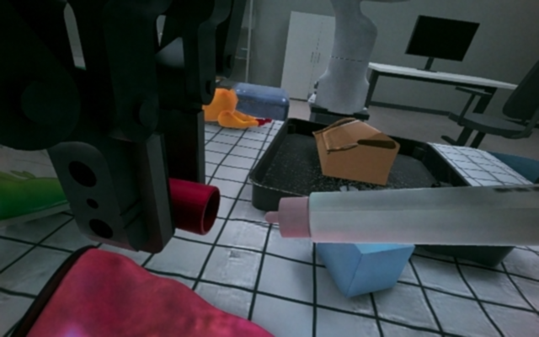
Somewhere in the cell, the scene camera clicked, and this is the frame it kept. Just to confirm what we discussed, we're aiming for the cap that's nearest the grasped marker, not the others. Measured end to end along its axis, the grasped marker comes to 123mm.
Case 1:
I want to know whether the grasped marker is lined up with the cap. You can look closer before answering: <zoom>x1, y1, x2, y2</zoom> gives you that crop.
<zoom>150, 87, 400, 337</zoom>
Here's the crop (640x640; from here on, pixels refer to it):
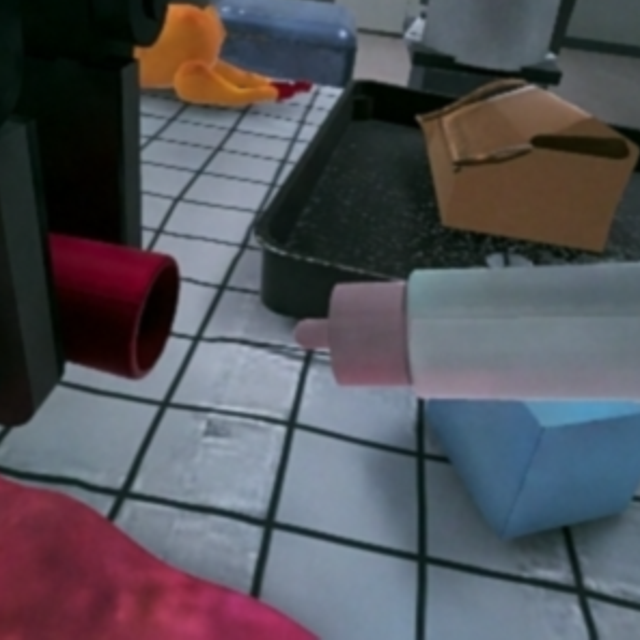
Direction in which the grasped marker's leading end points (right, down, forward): [-0.96, 0.07, 0.27]
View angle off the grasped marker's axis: 73°
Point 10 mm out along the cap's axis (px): [232, 334]
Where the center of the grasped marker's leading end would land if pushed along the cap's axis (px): [163, 304]
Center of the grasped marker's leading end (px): [293, 334]
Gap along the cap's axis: 17.7 mm

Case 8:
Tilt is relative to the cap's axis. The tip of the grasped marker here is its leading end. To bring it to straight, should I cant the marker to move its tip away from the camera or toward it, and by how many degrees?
Tip toward the camera, 13°

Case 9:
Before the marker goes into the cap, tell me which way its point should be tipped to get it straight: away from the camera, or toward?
Toward
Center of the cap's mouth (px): [158, 317]

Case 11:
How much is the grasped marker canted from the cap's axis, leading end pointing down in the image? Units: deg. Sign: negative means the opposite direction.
+12

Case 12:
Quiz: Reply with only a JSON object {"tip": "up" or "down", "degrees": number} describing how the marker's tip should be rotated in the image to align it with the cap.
{"tip": "up", "degrees": 12}
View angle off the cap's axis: 73°
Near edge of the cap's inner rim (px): [140, 314]
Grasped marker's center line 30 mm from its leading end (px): [543, 331]
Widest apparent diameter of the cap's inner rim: 109 px
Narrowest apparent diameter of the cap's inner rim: 33 px
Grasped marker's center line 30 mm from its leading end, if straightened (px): [531, 388]
